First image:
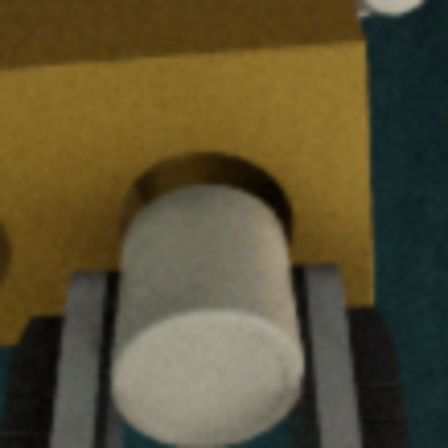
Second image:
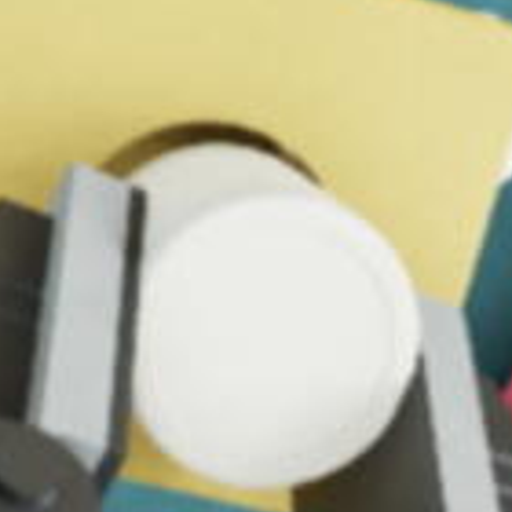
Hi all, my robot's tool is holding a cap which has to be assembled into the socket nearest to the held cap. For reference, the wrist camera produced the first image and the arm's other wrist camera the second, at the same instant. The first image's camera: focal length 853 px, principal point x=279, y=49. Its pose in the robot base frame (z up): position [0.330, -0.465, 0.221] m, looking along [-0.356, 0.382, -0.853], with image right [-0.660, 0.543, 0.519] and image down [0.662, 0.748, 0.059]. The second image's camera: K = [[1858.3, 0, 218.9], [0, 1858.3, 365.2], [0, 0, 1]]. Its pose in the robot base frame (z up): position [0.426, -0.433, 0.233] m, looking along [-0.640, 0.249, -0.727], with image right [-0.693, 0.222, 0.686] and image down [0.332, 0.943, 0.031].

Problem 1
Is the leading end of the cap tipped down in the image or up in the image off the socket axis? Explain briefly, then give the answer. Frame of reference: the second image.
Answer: Leading end at x=212, y=275
20 mm back along its center line: x=258, y=328
If it were straight, that would be at x=245, y=317
The difference has a component of 11.4 px down in the image
At about 11.61 px/mm, that's 11.4 / 11.61 = 1.0 mm
Its back end leans asin(1.0 / 20) = 3° that way, so its leading end points up in the image
=> up

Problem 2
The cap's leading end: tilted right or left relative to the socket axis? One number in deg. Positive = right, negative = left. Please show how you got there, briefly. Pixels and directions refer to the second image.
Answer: Leading end at x=212, y=275
20 mm back along its center line: x=258, y=328
If it were straight, that would be at x=245, y=317
The difference has a component of 12.7 px right
At about 11.71 px/mm, that's 12.7 / 11.71 = 1.1 mm
Its back end leans asin(1.1 / 20) = 3° that way, so its leading end points left
=> -3

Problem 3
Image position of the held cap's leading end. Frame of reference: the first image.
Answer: x=204, y=249

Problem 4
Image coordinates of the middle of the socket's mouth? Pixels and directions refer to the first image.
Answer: x=206, y=225

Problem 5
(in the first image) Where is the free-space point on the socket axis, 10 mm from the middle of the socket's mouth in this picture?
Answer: x=203, y=267

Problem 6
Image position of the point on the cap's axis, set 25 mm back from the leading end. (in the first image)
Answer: x=208, y=379

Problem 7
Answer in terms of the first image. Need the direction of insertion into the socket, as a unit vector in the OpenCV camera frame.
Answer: [-0.03, -0.44, 0.90]

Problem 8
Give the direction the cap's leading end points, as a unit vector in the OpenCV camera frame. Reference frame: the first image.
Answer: [-0.10, -0.46, 0.88]

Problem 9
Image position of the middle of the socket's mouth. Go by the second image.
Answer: x=203, y=266

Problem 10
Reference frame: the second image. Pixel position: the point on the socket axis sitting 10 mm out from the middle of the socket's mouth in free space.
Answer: x=217, y=284

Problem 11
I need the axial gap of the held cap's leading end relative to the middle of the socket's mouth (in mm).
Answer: 6.2 mm

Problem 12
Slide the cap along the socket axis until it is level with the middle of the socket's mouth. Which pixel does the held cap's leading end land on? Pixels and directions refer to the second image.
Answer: x=203, y=264

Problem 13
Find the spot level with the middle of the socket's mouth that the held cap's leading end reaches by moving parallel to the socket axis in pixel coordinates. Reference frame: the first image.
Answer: x=206, y=224
